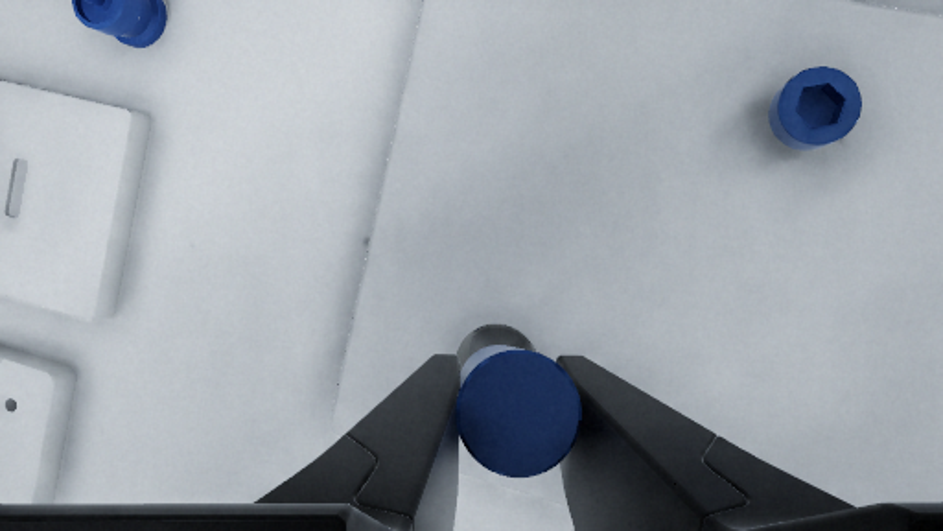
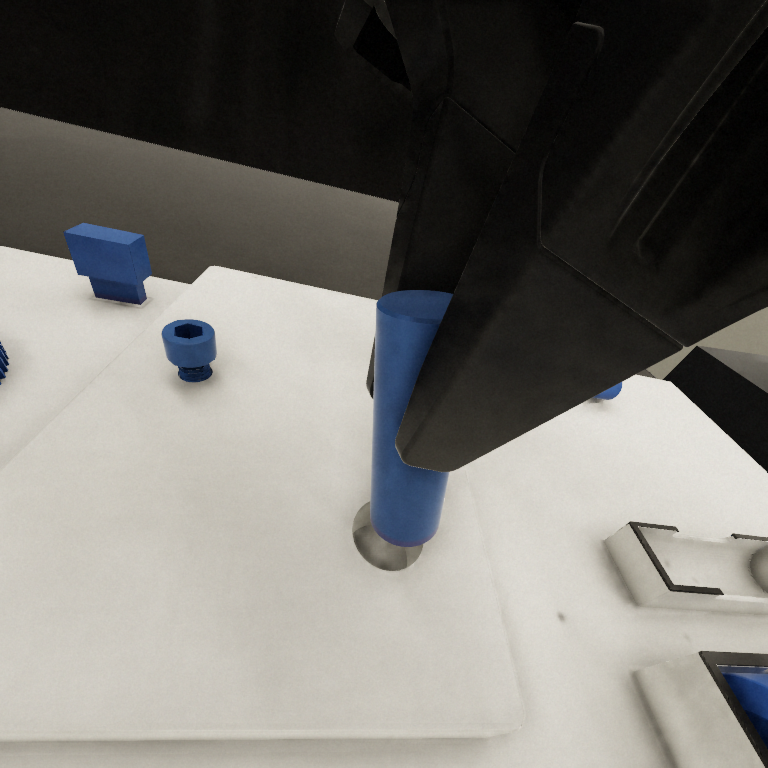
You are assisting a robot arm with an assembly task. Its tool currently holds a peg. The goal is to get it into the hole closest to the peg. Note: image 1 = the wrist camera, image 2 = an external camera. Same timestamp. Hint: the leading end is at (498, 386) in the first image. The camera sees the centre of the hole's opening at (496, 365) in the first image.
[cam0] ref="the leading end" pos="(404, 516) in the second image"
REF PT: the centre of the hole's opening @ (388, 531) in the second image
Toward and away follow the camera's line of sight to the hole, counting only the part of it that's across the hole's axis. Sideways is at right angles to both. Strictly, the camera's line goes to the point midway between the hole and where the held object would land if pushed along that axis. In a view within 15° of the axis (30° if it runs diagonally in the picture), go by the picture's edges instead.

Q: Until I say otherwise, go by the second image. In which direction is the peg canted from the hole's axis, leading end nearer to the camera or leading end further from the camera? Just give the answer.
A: nearer
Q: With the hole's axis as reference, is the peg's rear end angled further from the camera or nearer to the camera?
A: further
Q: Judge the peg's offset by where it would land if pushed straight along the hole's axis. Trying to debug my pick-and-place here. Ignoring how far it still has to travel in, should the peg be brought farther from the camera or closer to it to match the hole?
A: Closer
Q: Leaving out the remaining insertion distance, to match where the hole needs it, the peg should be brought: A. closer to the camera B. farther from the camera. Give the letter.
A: A
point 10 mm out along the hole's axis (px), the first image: (487, 375)
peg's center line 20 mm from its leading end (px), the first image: (504, 393)
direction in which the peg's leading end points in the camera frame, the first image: [-0.01, 0.10, 0.99]
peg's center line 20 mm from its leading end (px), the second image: (411, 450)
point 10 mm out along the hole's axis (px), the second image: (399, 509)
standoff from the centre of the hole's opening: 4.1 mm
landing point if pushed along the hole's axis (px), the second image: (399, 524)
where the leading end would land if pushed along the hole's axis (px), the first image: (502, 381)
